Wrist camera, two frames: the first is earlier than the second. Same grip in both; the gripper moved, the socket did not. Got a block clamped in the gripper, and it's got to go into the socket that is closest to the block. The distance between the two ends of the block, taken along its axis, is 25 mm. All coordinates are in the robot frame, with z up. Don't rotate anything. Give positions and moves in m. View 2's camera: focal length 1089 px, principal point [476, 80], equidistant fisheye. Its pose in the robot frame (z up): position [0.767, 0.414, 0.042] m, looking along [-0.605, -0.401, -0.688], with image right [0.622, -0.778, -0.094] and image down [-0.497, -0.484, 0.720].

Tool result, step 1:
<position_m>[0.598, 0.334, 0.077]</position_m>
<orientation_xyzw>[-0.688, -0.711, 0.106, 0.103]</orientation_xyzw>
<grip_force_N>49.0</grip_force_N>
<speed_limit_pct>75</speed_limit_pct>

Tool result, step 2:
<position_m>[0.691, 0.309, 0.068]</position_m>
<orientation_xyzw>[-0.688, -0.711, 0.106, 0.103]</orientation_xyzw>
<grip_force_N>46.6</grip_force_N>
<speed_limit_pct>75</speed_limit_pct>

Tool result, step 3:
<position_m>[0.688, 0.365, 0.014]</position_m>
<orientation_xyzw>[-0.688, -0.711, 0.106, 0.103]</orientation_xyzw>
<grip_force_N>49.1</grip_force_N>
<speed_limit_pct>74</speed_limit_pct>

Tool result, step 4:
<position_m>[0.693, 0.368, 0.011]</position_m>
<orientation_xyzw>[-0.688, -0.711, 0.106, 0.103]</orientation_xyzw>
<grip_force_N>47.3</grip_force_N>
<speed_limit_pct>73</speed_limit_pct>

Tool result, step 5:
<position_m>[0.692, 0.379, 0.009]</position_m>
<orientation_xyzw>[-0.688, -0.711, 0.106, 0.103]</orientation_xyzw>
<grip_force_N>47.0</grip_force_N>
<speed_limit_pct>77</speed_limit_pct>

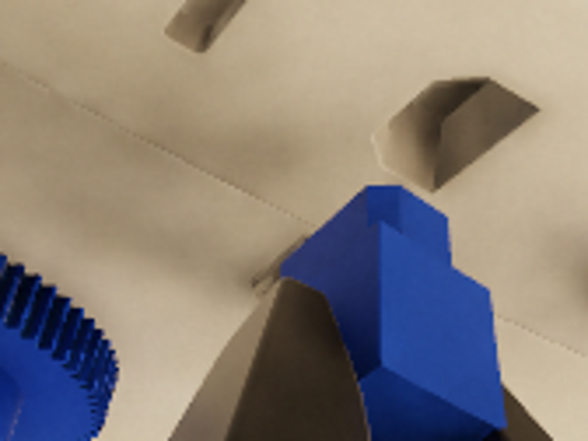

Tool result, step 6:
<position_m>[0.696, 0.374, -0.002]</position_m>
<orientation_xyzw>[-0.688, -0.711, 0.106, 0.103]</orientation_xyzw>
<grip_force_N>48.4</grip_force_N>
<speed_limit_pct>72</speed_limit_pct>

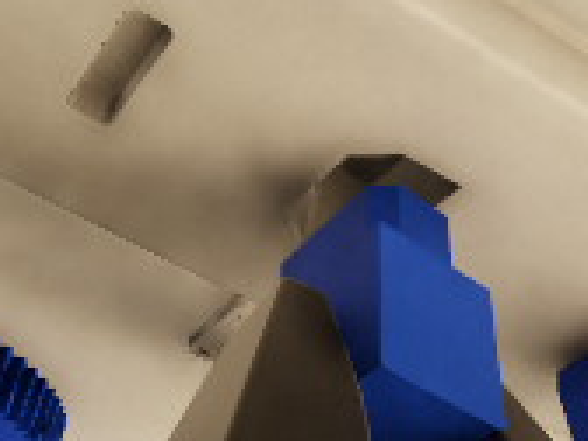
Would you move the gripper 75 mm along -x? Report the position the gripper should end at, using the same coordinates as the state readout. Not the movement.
[0.621, 0.374, -0.002]
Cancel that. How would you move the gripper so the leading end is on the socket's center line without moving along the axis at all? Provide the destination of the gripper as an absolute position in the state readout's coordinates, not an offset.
[0.696, 0.374, -0.002]
